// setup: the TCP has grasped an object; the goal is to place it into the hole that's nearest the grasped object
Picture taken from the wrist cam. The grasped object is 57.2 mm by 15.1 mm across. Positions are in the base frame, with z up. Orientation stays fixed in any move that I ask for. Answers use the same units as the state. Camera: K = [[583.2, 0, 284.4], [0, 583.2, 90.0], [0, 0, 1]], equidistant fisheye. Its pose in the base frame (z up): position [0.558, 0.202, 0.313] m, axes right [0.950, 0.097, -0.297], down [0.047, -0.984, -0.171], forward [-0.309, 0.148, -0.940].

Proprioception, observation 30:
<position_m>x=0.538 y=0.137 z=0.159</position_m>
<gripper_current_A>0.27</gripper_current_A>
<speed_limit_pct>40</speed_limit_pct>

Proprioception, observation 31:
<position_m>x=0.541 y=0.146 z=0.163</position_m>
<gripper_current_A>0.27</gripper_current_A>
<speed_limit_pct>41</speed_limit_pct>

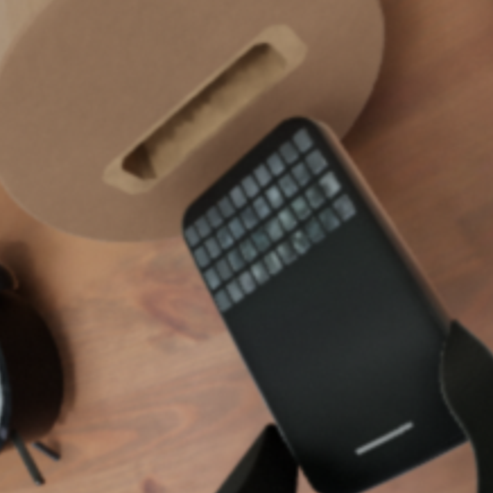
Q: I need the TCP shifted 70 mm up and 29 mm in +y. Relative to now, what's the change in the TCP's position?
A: x=0.000 y=0.029 z=0.070
